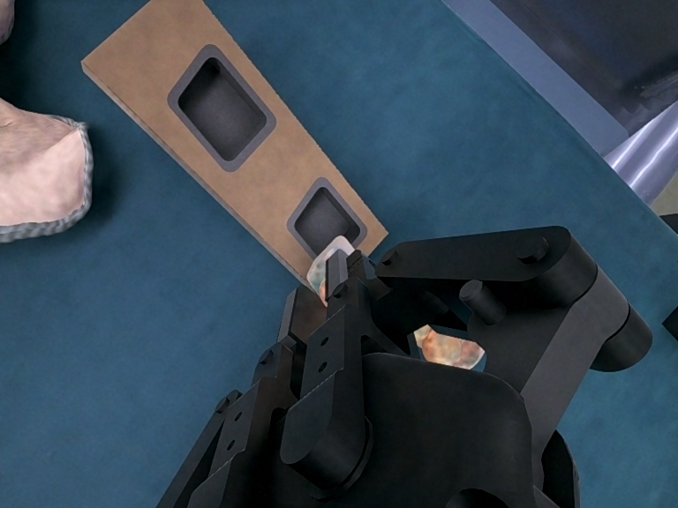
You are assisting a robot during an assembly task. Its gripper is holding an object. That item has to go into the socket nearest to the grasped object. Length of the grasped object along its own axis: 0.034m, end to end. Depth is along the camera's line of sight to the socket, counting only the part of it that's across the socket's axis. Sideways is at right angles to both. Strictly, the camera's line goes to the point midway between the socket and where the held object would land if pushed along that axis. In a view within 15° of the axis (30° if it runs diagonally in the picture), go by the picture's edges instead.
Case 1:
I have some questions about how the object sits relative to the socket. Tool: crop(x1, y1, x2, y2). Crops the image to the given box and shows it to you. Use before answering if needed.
crop(220, 170, 460, 410)
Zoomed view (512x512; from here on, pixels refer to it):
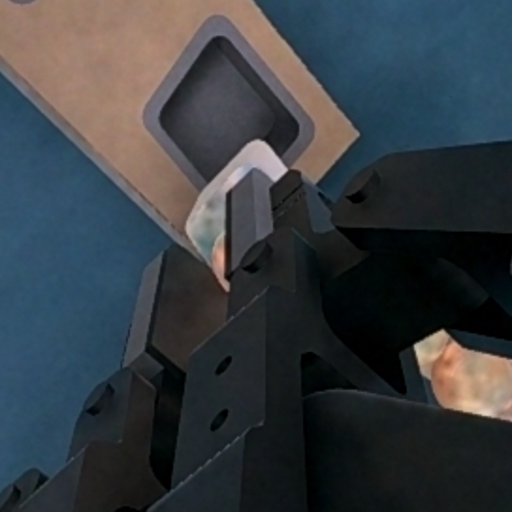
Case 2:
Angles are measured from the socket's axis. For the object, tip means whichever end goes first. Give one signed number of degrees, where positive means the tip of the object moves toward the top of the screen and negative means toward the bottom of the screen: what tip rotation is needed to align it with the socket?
-17
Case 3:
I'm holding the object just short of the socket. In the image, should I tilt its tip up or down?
Down
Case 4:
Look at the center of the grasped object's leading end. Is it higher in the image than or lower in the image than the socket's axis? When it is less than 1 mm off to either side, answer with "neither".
Lower
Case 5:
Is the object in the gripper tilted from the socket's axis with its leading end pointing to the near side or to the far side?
Far side
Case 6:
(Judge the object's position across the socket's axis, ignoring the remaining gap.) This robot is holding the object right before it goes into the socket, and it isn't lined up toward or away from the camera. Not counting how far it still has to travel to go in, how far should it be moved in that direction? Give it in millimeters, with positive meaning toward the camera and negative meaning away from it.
+12.7 mm
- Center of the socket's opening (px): [227, 123]
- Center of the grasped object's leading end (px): [263, 215]
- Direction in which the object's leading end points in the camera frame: [0.09, -0.28, 0.95]
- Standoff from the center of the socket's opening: 9.3 mm
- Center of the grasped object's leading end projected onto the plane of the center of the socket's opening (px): [243, 203]
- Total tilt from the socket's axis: 33°
